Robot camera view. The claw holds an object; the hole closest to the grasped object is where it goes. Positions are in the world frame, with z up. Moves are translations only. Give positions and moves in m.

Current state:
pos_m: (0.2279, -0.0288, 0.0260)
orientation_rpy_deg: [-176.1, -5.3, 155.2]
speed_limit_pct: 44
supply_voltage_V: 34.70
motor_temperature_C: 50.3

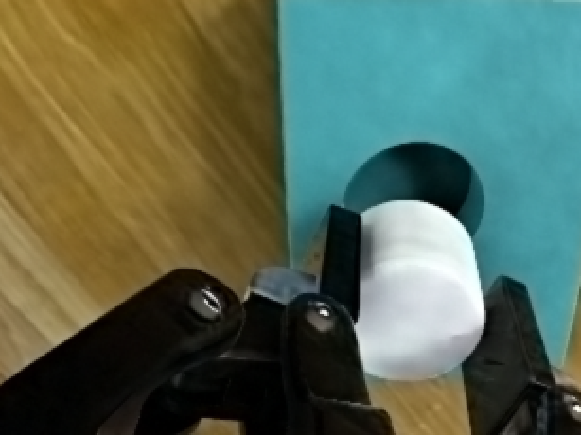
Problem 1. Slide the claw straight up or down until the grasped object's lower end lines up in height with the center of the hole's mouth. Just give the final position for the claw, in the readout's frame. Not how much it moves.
(0.2279, -0.0288, 0.0154)
